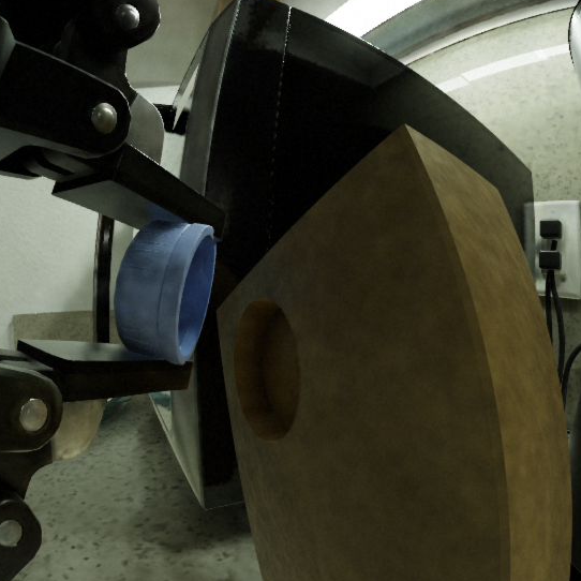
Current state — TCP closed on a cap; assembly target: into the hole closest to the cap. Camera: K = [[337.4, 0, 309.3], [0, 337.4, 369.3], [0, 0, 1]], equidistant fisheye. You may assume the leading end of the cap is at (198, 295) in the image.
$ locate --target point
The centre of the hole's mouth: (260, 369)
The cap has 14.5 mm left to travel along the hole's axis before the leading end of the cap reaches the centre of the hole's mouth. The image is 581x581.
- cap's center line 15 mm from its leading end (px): (138, 284)
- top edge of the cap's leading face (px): (215, 227)
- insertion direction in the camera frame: [0.82, -0.07, 0.56]
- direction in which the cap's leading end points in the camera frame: [0.97, 0.20, 0.16]
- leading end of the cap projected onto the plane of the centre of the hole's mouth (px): (256, 296)
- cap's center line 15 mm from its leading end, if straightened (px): (132, 295)
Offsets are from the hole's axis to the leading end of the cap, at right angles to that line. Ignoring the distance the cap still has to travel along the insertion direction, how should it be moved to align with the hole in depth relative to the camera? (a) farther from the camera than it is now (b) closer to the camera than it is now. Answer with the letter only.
b
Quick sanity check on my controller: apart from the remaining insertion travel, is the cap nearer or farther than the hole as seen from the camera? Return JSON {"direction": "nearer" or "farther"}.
{"direction": "farther"}
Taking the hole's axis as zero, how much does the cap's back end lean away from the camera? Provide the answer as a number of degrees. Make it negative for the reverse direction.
+26.2
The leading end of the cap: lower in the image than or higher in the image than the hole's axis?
higher
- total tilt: 28.9°
